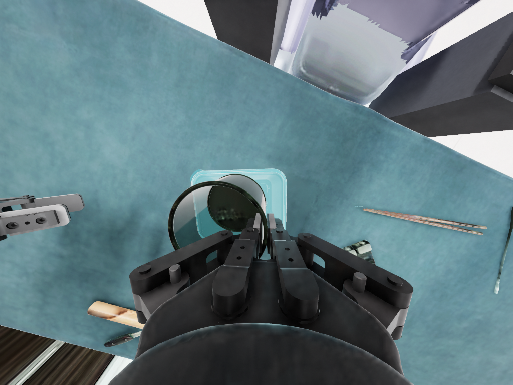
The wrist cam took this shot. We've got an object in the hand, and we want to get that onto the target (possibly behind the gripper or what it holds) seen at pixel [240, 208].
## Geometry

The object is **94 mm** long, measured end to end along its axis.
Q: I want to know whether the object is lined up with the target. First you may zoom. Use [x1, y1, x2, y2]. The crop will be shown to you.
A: [140, 120, 280, 260]
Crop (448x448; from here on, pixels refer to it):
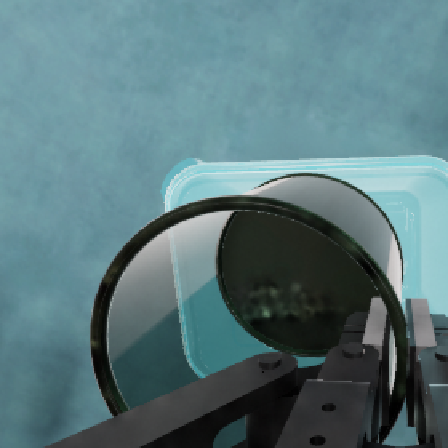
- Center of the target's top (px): (320, 282)
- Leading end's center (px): (309, 266)
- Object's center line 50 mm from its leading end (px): (283, 304)
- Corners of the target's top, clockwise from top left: (219, 218), (414, 211), (416, 342), (233, 347)
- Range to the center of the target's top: 24.6 cm
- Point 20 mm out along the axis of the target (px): (316, 297)
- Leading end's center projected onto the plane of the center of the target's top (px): (312, 258)
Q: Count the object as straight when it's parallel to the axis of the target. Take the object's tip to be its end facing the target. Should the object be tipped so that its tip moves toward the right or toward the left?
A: Its tip should move toward the left.
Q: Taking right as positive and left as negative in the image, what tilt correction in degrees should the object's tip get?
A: -4°
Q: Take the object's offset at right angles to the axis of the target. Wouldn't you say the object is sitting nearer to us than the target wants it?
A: Yes
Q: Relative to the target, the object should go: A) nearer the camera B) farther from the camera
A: B
